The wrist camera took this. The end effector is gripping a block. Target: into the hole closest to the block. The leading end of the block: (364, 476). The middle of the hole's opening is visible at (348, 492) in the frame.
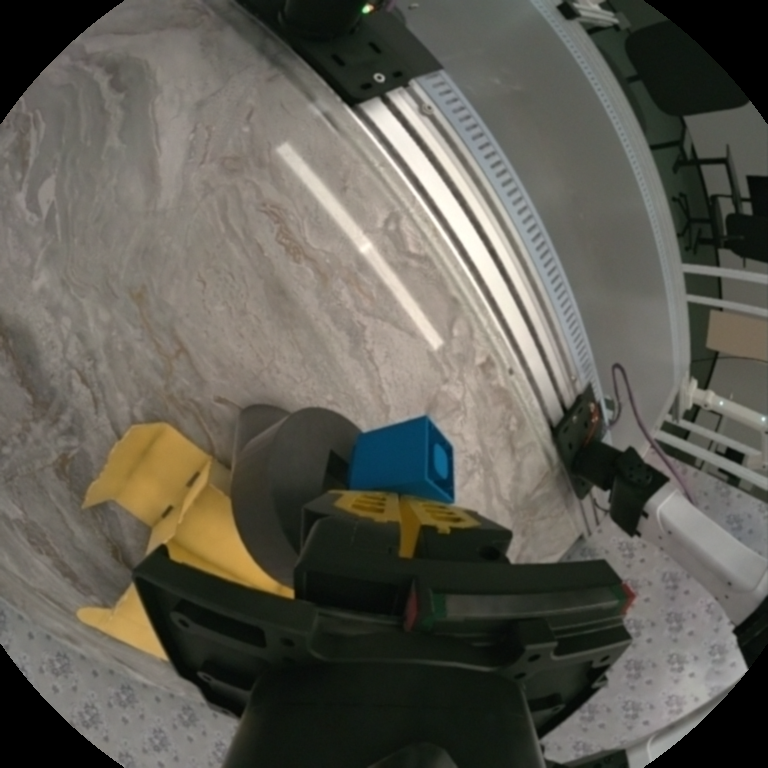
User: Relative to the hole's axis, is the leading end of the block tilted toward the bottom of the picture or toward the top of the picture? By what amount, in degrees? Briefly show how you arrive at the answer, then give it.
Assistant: Leading end at (364, 476)
30 mm back along its center line: (416, 466)
If it were straight, that would be at (413, 455)
The difference has a component of 10.9 px toward the bottom of the picture
At about 2.1 px/mm, that's 10.9 / 2.1 = 5.2 mm
Its back end leans asin(5.2 / 30) = 10° that way, so its leading end points toward the top of the picture
Answer: up, 10°
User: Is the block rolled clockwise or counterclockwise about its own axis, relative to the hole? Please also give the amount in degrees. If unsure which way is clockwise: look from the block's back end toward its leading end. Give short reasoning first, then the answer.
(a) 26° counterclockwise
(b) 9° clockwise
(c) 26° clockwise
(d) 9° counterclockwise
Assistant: Across its leading end, its midline runs from (361, 500) to (367, 454)
Matched to the hole, that would run from (359, 498) to (369, 456)
So it's rolled about 9° counterclockwise
Answer: d
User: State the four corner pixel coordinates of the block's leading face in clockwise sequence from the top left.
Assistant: (352, 442), (380, 464), (376, 508), (345, 490)
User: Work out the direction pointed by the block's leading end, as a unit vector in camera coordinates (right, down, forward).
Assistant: [-0.84, 0.30, 0.45]
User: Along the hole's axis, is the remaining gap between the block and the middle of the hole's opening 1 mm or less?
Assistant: no
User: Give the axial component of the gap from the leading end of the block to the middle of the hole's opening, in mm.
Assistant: 13.5 mm
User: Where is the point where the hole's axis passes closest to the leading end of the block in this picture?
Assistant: (367, 485)
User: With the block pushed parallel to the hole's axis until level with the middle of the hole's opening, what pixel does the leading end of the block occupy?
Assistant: (345, 484)
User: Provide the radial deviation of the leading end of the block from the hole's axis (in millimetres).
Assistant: 5.0 mm
